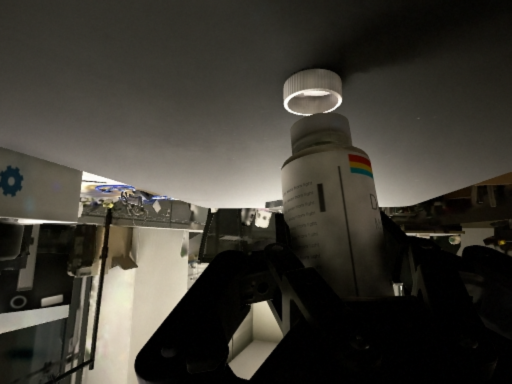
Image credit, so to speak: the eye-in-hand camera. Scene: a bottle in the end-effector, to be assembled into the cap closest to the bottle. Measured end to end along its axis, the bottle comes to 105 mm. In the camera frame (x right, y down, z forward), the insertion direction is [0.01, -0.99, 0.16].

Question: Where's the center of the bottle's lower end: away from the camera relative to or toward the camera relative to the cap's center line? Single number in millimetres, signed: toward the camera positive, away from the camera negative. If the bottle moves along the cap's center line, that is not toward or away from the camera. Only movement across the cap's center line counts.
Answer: 21.4
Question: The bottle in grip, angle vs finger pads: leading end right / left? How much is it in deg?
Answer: Left, 2°
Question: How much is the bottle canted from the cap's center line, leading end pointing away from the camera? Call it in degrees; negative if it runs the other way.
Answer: 8
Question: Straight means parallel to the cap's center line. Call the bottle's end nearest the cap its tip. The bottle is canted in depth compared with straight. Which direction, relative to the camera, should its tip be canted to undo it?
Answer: Toward the camera
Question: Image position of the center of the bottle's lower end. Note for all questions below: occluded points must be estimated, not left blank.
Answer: (319, 128)
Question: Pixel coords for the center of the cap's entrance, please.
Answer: (312, 103)
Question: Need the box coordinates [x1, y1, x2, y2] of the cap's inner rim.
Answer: [287, 90, 338, 114]
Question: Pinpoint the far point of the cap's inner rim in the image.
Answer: (312, 114)
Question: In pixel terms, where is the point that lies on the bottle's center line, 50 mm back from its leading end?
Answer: (329, 208)
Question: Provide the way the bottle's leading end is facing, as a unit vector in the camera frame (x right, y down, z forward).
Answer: [-0.05, -0.95, 0.31]
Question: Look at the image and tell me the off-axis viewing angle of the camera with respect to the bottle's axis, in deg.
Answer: 61°
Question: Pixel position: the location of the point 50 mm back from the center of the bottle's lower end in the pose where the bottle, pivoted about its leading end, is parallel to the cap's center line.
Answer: (321, 211)
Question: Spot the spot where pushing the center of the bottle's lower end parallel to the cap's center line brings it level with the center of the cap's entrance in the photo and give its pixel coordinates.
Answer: (317, 87)
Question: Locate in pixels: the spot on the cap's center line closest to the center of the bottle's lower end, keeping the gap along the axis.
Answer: (313, 140)
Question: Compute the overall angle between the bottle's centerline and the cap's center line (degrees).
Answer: 9°
